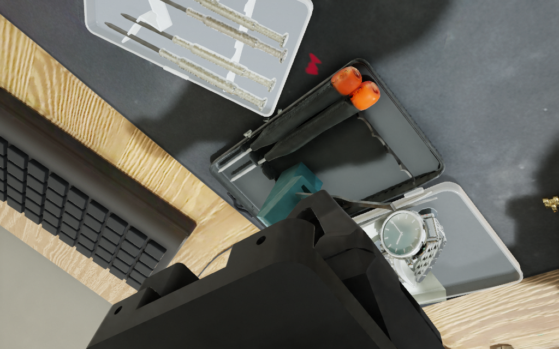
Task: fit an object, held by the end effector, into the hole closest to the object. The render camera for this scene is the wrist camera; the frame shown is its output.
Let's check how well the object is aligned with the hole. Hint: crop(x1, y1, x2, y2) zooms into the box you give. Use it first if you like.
crop(250, 160, 350, 260)
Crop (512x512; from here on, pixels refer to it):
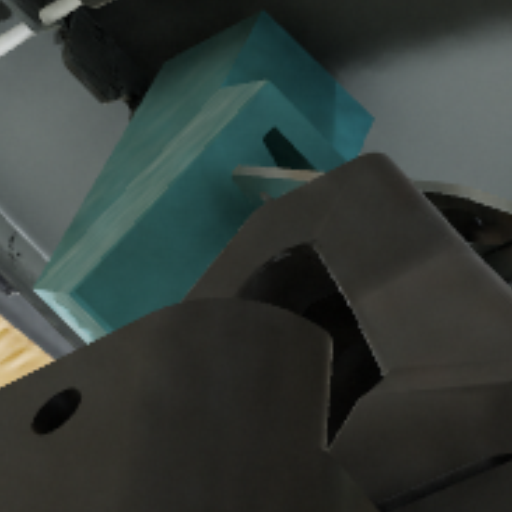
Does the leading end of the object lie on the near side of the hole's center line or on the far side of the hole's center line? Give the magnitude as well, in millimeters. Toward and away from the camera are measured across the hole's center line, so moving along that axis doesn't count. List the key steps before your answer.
Leading end at [248, 193], hole at [292, 164]
Gap along the axis ≈ 1.4 mm
Pushed straight in, it lands at [243, 193]
Its miss has a component of 50.3 px to the near side
Scale that way ≈ 9.17 px/mm
Offset = 50.3 / 9.17 = 5.5 mm
Answer: 5.5 mm to the near side
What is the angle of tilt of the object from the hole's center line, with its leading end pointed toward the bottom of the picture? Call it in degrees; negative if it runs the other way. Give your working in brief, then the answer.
Leading end at [248, 193]
30 mm back along its center line: [440, 211]
If it were straight, that would be at [368, 188]
The difference has a component of 27.3 px toward the bottom of the picture
At about 11.4 px/mm, that's 27.3 / 11.4 = 2.4 mm
Its rear end leans asin(2.4 / 30) = 5° that way, so its leading end points toward the top of the picture
Answer: -5
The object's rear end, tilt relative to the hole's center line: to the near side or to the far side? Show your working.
If it were straight, the object would be seen about 20° from end-on
It's seen about 34° from end-on
Its rear end leans 34 - 20 = 14° to the far side, so its leading end points to the near side
Answer: far side
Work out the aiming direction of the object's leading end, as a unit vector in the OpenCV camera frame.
[-0.52, -0.01, 0.85]
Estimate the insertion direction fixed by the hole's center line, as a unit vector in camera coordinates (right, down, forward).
[-0.30, 0.07, 0.95]
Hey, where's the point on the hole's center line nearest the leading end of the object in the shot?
[297, 163]
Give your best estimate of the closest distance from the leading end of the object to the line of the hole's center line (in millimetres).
6.1
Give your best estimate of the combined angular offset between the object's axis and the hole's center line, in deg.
14
